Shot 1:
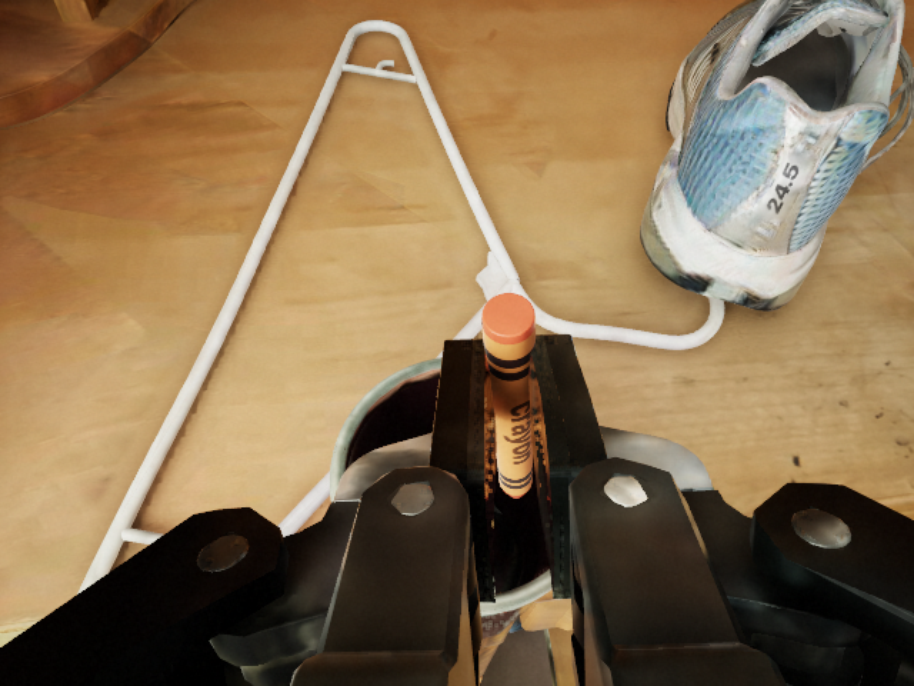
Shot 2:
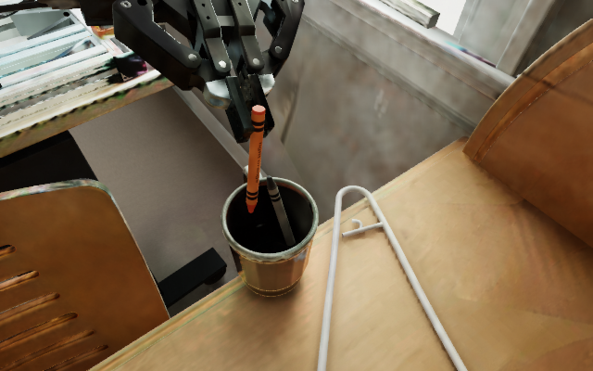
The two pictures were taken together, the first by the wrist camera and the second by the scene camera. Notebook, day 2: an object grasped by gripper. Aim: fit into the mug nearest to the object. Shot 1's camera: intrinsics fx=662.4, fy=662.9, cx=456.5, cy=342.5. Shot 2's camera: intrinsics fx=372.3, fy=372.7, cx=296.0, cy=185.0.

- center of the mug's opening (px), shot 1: (468, 468)
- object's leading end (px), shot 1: (516, 492)
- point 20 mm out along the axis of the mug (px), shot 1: (475, 434)
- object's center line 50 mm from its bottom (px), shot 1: (513, 418)
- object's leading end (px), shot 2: (250, 211)
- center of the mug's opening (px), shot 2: (269, 213)
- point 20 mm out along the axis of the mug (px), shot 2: (269, 197)
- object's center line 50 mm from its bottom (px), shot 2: (254, 159)
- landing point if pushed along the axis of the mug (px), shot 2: (250, 212)
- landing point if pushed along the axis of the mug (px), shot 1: (515, 494)
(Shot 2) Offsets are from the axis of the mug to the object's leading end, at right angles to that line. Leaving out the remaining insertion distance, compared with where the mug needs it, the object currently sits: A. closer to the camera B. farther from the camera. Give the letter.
B
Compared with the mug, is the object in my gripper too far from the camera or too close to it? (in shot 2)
It's too far from the camera.
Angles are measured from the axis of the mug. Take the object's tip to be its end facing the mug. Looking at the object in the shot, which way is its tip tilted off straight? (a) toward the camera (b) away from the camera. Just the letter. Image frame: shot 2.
a
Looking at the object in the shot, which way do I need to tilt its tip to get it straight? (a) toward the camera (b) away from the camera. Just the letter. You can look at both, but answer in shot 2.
b
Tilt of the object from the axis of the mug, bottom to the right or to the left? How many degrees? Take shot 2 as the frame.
left, 6.6 degrees
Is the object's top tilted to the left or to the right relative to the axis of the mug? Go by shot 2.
right
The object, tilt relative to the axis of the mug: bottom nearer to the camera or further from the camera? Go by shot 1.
further
